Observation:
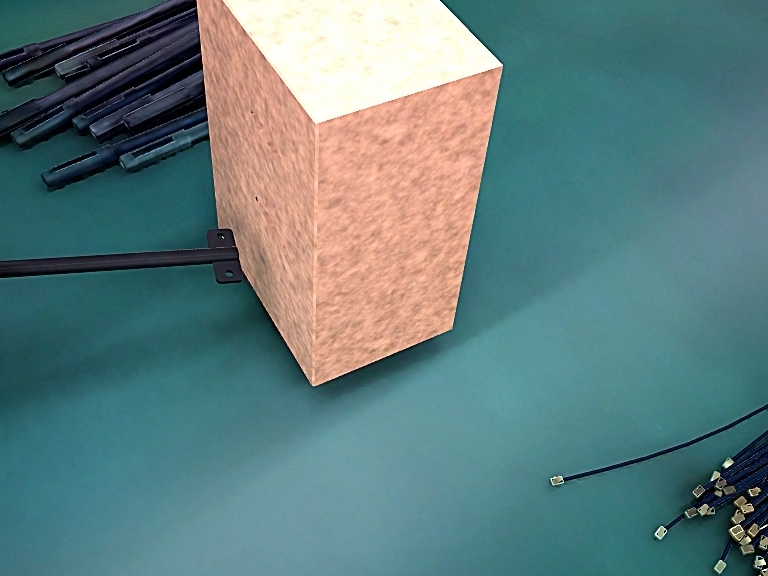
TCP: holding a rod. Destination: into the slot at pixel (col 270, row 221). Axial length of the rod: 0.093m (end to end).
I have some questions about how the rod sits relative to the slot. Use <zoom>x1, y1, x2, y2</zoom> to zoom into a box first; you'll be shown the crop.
<zoom>50, 110, 380, 440</zoom>
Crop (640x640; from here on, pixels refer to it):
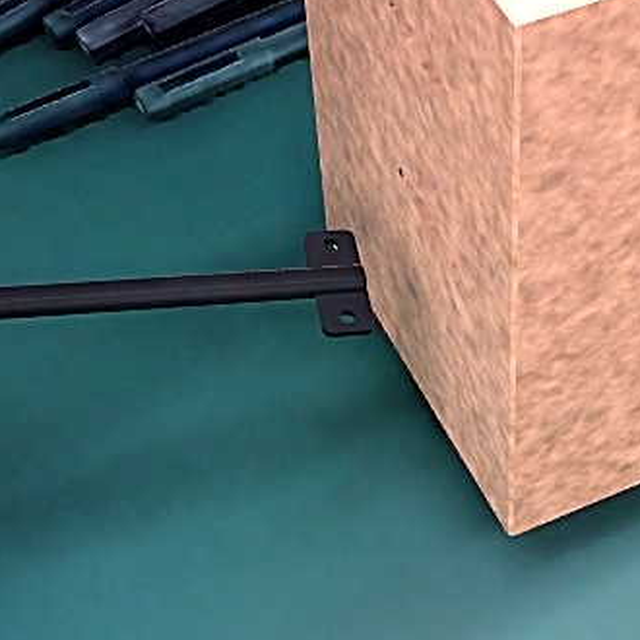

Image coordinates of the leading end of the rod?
(364, 279)

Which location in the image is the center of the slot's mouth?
(427, 216)

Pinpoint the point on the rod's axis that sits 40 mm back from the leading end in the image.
(73, 298)

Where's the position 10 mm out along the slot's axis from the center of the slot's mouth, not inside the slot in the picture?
(360, 239)

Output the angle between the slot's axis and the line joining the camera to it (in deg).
74.1°

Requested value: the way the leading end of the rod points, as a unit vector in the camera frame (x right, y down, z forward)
[0.93, -0.08, 0.36]

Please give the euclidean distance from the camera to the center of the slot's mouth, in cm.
26.6 cm

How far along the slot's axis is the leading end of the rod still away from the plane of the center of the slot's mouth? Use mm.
9 mm

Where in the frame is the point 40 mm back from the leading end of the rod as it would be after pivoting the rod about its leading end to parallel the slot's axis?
(90, 376)

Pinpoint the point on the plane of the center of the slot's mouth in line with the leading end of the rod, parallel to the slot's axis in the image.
(423, 258)

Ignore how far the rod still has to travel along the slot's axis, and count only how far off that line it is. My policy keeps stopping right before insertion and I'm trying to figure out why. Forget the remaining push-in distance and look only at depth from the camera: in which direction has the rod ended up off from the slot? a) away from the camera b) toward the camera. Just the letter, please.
a

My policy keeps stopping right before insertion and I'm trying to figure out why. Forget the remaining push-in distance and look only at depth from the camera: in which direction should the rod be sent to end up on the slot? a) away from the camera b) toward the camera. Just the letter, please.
b

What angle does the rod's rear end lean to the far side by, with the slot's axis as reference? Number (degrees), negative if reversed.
0.3
